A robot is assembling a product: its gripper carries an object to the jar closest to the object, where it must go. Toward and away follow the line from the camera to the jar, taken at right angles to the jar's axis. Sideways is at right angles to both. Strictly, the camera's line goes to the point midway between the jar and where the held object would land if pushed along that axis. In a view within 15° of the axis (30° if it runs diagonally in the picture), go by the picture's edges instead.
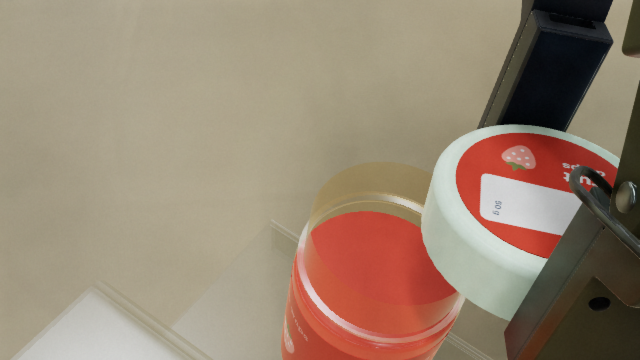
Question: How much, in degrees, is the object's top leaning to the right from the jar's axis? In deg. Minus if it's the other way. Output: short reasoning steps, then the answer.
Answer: Lower end at (527, 240)
10 mm back along its center line: (539, 213)
If it were straight, that would be at (543, 217)
The difference has a component of 4.9 px to the left
At about 4.29 px/mm, that's 4.9 / 4.29 = 1.1 mm
Its top leans asin(1.1 / 10) = 6° that way, so its lower end points to the right
So: -6
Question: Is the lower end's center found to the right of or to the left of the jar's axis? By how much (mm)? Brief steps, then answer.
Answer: Lower end at (527, 240), jar at (396, 226)
Gap along the axis ≈ 9.5 mm
Pushed straight on, it lands at (514, 260)
Its miss has a component of 120.7 px to the right
Scale that way ≈ 3.8 px/mm
Offset = 120.7 / 3.8 = 31.8 mm
So: 31.8 mm right
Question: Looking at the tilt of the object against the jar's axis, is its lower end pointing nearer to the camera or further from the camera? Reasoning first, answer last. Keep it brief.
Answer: If it were straight, the object would be seen about 42° from end-on
It's seen about 47° from end-on
Its top leans 47 - 42 = 5° further from the camera, so its lower end points nearer to the camera
So: nearer
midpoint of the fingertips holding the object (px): (513, 265)
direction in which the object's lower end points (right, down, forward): [-0.07, 0.74, 0.67]
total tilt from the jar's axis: 8 deg
